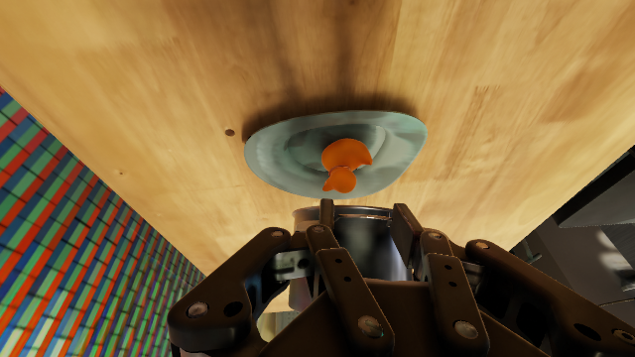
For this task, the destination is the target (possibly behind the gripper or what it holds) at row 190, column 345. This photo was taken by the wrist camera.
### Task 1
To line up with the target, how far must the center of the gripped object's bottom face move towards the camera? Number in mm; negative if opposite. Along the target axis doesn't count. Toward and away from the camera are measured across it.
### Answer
-8.8

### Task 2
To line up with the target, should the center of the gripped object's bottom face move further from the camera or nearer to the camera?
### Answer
further

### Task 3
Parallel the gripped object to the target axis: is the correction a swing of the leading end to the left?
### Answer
yes

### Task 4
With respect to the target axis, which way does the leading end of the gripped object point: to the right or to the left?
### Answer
right

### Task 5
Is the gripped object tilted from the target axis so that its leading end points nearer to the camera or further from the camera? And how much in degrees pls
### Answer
nearer, 20°

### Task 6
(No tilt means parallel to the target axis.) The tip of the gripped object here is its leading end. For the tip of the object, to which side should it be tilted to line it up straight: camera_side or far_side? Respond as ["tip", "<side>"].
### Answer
["tip", "far_side"]

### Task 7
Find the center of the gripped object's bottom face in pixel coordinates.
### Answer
[351, 216]

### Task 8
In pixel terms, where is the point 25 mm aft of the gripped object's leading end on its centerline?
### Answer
[350, 248]

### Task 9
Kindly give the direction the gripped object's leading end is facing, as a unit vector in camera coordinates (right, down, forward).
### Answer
[0.05, -0.95, 0.30]

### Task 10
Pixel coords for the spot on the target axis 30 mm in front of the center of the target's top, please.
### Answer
[350, 218]

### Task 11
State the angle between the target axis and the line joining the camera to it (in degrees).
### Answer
54°

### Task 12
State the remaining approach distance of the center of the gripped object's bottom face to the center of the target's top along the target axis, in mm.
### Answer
33.4 mm

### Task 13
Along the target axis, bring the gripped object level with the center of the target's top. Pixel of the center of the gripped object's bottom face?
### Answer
[345, 184]
